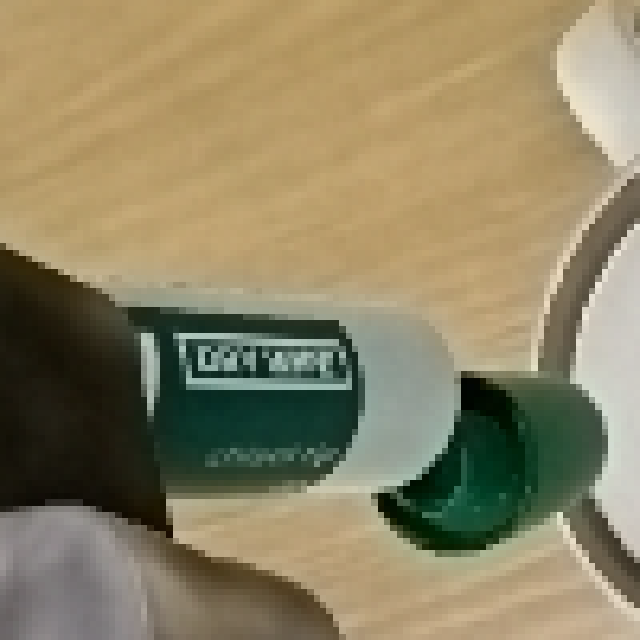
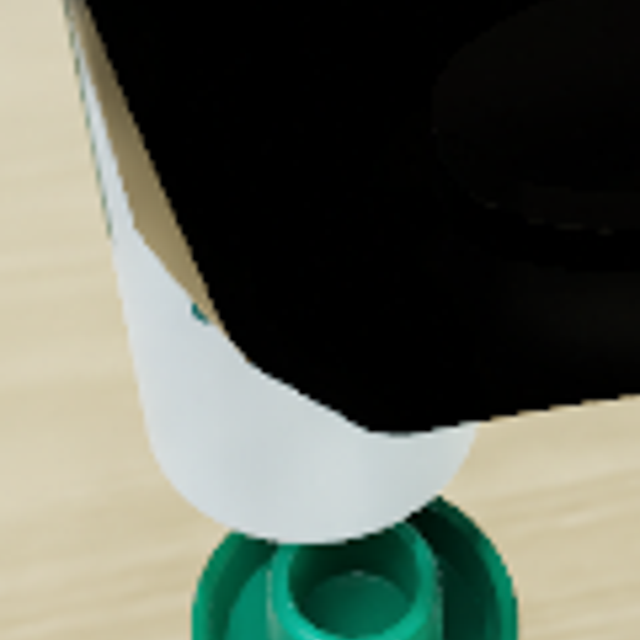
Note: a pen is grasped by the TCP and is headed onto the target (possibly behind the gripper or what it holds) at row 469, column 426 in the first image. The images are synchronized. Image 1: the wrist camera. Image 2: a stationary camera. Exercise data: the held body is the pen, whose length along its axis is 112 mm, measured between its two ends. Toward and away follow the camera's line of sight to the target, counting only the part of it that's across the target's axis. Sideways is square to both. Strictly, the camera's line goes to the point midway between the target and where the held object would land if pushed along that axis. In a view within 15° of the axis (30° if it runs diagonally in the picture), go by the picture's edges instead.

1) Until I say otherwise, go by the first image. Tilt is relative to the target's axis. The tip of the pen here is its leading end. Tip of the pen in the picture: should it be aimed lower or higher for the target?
higher
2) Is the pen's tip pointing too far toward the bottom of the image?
Yes
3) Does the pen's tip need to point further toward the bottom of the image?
No
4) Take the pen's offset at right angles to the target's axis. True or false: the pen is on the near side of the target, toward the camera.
False
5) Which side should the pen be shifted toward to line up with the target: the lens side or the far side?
the lens side
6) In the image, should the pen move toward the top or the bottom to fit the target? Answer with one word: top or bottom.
bottom
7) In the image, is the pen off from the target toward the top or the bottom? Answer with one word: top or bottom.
top
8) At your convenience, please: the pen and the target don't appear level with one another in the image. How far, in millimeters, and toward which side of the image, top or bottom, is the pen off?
Toward the top, 7.9 mm
